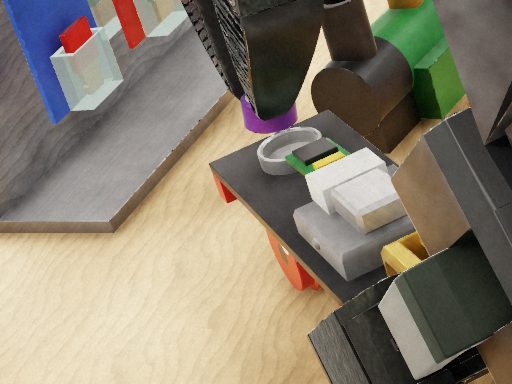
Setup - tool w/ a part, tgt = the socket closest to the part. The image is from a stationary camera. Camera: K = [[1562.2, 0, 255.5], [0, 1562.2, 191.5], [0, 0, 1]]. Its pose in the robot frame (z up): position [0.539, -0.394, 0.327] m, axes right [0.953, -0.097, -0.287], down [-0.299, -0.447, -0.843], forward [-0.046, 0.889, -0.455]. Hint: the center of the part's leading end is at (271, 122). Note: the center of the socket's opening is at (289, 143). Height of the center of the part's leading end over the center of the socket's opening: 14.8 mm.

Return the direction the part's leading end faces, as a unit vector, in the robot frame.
[-0.15, 0.00, -0.99]
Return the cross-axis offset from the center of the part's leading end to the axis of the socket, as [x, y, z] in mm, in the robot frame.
[3.3, 11.1, 0.0]
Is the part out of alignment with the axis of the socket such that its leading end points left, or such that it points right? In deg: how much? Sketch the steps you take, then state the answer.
Leading end at (271, 122)
10 mm back along its center line: (267, 95)
If it were straight, that would be at (262, 96)
The difference has a component of 4.6 px right
At about 3.04 px/mm, that's 4.6 / 3.04 = 1.5 mm
Its top leans asin(1.5 / 10) = 9° that way, so its leading end points left
So: left, 9 deg
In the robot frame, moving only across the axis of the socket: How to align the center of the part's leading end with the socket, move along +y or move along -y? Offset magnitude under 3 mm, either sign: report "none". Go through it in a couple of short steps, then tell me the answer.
Move right ≈ 3.5 mm, along [1.00, 0.02, 0.00]
Move to the far side ≈ 11.1 mm, along [-0.02, 1.00, 0.00]
y: 3.5 × 0.02 + 11.1 × 1.0 = 11.2 mm
So: +y
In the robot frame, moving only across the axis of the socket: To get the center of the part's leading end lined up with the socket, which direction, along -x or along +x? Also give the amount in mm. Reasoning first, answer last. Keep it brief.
Move right ≈ 3.5 mm, along [1.00, 0.02, 0.00]
Move to the far side ≈ 11.1 mm, along [-0.02, 1.00, 0.00]
x: 3.5 × 1.0 + 11.1 × -0.02 = 3.3 mm
So: +x, 3.3 mm
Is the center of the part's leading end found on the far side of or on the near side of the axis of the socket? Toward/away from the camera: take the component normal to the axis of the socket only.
near side
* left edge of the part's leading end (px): (244, 127)
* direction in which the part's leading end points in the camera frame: [0.14, 0.88, 0.46]
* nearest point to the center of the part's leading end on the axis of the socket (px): (276, 106)
